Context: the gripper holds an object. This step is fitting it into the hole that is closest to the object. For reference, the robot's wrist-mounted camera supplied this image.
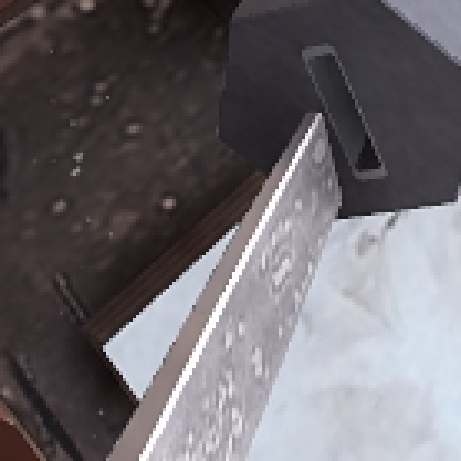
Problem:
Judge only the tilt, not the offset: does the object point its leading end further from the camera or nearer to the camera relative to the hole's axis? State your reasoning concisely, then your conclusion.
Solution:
If it were straight, the object would be seen about 40° from end-on
It's seen about 44° from end-on
Its back end leans 44 - 40 = 4° further from the camera, so its leading end points nearer to the camera
=> nearer
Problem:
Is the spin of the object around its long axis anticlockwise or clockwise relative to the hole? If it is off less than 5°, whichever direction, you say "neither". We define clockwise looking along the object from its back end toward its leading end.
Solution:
clockwise
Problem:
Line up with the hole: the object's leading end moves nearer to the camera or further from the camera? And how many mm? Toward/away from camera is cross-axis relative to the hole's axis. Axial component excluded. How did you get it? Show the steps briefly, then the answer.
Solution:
Leading end at (324, 157), hole at (345, 114)
Gap along the axis ≈ 5.2 mm
Pushed straight in, it lands at (331, 139)
Its miss has a component of 28.5 px further from the camera
Scale that way ≈ 4.51 px/mm
Offset = 28.5 / 4.51 = 6.3 mm
=> 6.3 mm nearer
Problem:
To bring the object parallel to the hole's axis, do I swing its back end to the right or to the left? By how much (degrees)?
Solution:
3° right
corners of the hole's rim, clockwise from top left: (305, 59), (333, 53), (382, 168), (355, 172)
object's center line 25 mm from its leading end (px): (278, 258)
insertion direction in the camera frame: [0.27, -0.52, 0.81]
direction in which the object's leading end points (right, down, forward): [0.33, -0.56, 0.76]
